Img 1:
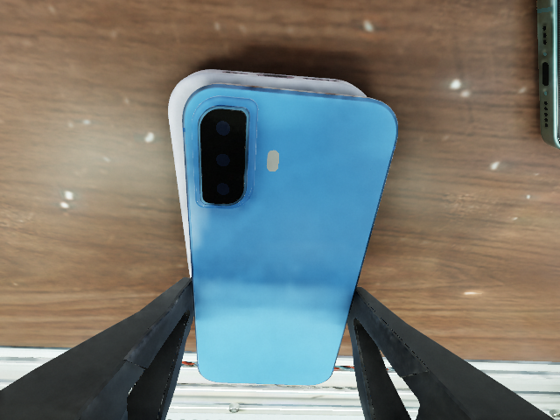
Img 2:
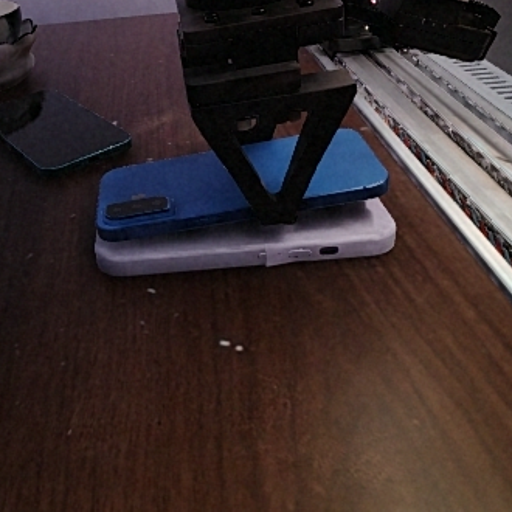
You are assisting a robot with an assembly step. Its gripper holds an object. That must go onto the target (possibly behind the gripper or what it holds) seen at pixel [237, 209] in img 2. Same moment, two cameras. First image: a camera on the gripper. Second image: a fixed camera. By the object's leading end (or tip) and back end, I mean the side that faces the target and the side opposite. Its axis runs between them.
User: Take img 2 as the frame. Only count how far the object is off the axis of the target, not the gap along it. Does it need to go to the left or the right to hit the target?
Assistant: right

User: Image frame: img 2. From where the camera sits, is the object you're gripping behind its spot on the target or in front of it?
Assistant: Behind

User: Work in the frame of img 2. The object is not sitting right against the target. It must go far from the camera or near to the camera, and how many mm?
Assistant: Near to the camera, by 5 mm.

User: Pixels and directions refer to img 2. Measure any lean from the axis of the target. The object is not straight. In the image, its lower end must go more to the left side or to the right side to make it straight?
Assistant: left

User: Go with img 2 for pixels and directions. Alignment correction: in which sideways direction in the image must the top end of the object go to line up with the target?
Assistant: Right

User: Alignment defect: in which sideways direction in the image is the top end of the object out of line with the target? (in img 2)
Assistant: Left
